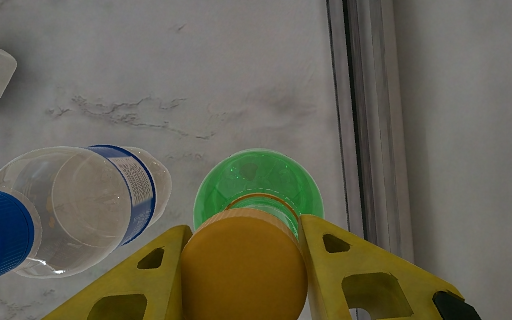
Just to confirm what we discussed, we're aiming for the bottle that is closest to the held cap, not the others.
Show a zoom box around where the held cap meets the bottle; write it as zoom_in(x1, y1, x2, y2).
zoom_in(140, 140, 320, 320)
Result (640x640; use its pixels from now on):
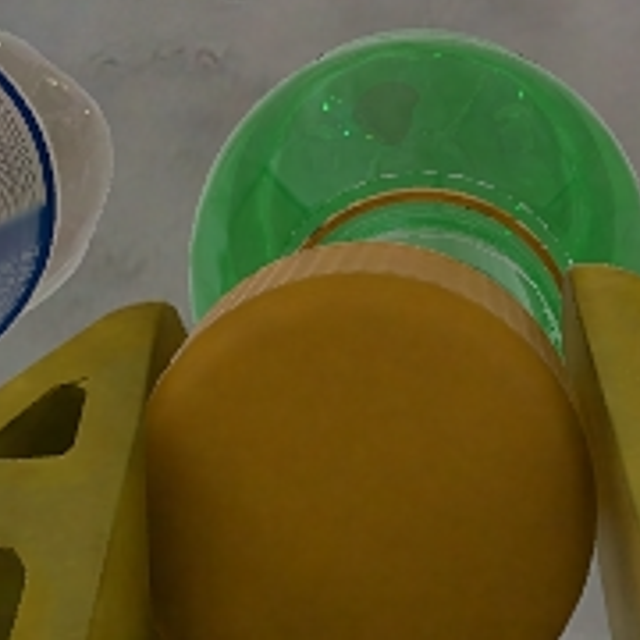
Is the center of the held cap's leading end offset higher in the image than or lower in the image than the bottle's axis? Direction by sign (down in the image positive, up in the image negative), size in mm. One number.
0
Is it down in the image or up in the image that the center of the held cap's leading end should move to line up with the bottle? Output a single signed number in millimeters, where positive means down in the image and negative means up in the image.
0
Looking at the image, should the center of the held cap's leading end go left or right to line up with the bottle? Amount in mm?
4 mm right
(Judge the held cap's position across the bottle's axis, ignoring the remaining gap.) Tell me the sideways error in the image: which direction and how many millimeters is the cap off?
Left, 4 mm
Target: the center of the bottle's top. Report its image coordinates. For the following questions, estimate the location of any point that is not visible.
(422, 381)
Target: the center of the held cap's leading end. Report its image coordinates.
(368, 455)
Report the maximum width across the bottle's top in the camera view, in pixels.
293
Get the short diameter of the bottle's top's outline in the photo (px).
285
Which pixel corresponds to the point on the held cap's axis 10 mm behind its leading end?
(360, 501)
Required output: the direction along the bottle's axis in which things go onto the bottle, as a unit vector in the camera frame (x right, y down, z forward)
[0.01, -0.03, 1.00]
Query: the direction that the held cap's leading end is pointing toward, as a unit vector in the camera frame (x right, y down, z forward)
[0.02, -0.01, 1.00]
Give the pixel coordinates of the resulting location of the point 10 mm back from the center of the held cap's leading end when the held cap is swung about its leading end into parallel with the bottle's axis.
(363, 504)
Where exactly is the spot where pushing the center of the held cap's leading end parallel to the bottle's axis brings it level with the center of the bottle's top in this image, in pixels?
(378, 376)
